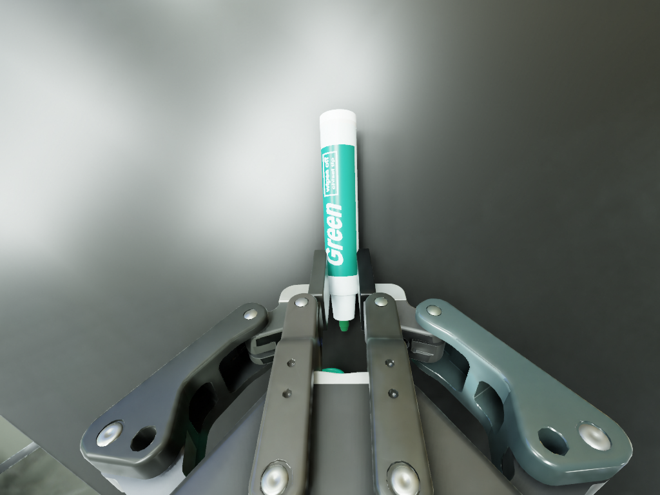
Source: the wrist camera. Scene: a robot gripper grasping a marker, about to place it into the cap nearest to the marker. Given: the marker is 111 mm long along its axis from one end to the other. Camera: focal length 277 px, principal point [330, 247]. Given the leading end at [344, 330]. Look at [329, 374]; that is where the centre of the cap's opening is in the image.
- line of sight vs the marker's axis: 70°
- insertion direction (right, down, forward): [0.05, 1.00, 0.04]
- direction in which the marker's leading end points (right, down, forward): [0.03, 1.00, 0.06]
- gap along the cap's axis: 24.9 mm
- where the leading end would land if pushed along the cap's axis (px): [346, 376]
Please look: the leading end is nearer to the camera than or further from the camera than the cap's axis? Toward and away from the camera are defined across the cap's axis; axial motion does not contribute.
nearer
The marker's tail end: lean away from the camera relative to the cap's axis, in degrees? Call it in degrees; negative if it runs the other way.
-1
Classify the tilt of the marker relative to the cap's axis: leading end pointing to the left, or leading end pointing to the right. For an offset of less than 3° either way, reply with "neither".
neither
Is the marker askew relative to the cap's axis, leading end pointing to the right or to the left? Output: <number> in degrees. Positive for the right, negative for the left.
-1
